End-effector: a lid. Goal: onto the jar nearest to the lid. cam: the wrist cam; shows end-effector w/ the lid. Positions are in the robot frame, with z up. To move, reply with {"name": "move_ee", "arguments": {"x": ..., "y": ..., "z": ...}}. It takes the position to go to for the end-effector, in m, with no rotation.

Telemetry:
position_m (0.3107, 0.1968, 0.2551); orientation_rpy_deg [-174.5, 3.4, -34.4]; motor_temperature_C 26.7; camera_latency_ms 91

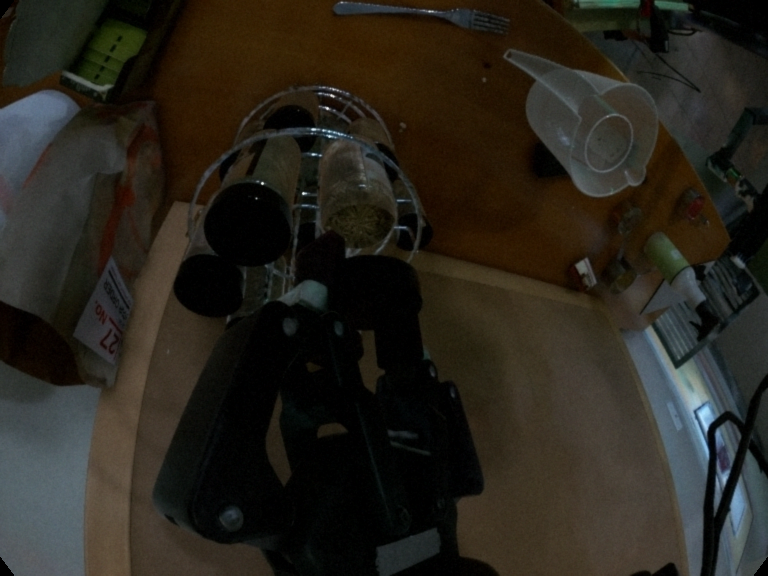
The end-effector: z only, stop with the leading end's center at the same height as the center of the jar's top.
{"name": "move_ee", "arguments": {"x": 0.3107, "y": 0.1968, "z": 0.2103}}
